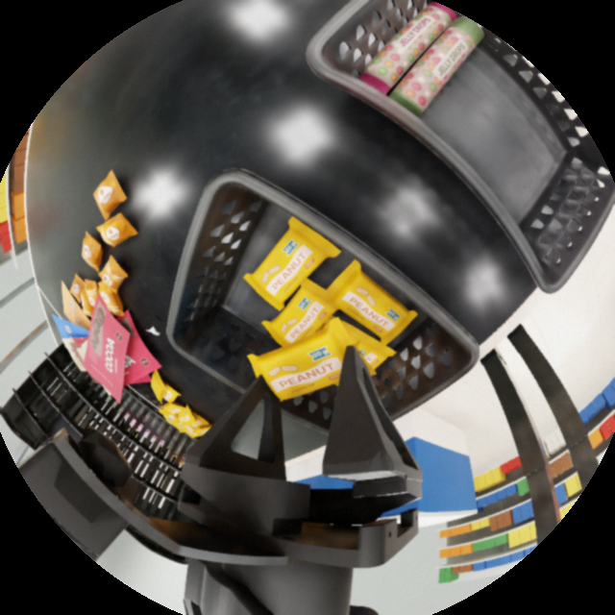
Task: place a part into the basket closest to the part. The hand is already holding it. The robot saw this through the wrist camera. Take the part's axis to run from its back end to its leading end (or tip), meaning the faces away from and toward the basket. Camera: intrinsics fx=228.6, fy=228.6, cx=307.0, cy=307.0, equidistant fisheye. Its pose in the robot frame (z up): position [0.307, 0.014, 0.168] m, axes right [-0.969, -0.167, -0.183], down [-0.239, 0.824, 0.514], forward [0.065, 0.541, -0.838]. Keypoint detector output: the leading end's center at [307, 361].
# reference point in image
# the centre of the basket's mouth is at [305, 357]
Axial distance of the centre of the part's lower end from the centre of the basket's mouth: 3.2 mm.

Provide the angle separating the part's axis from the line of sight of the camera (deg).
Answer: 39.6°
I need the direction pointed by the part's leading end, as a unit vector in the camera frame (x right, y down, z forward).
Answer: [0.23, -0.40, 0.89]
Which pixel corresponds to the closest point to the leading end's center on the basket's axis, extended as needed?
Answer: [304, 361]
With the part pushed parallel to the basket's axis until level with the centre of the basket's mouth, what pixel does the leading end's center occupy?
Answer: [308, 357]
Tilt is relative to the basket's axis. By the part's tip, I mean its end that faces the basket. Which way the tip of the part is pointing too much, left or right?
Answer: It points too much to the right.
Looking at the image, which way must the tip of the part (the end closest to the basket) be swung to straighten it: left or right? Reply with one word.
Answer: left
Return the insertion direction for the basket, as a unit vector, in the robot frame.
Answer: [0.00, 0.00, -1.00]
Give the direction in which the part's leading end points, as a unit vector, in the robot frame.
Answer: [-0.08, 0.11, -0.99]
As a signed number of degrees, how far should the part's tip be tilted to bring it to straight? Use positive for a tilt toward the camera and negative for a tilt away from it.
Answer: +6.5°
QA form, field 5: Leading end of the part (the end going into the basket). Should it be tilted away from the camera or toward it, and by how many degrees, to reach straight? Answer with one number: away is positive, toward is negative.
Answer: -6.5°
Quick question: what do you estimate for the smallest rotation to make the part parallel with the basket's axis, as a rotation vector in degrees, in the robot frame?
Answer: [-7, -4, 0]
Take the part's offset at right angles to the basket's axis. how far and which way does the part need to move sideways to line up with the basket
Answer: 2 mm left
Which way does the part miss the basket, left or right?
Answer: right
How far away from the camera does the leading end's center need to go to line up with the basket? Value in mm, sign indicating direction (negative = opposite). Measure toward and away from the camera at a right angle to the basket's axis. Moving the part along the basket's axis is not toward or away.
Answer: 0
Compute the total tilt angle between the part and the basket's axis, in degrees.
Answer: 7.9°
